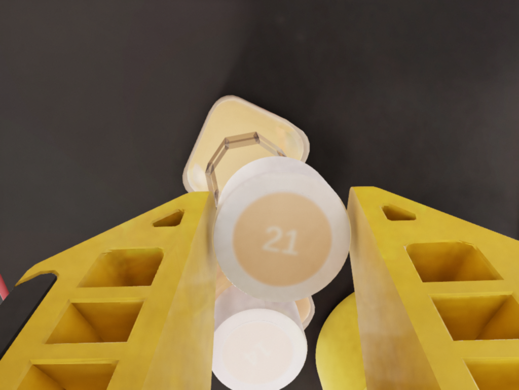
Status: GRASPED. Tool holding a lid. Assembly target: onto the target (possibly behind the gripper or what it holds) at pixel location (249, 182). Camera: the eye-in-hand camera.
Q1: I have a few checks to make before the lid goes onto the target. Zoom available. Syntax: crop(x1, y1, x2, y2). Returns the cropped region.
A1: crop(190, 90, 430, 330)
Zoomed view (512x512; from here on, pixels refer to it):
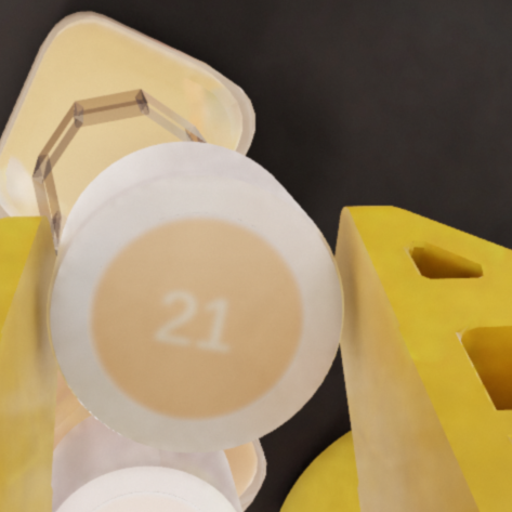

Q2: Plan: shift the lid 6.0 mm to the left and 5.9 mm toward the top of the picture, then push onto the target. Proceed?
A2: Yes. It's already straight, so go ahead.
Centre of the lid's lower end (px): (183, 265)
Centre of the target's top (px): (127, 196)
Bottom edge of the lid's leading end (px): (182, 382)
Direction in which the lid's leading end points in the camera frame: [-0.03, -0.23, 0.97]
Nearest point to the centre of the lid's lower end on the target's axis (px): (130, 215)
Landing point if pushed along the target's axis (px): (176, 243)
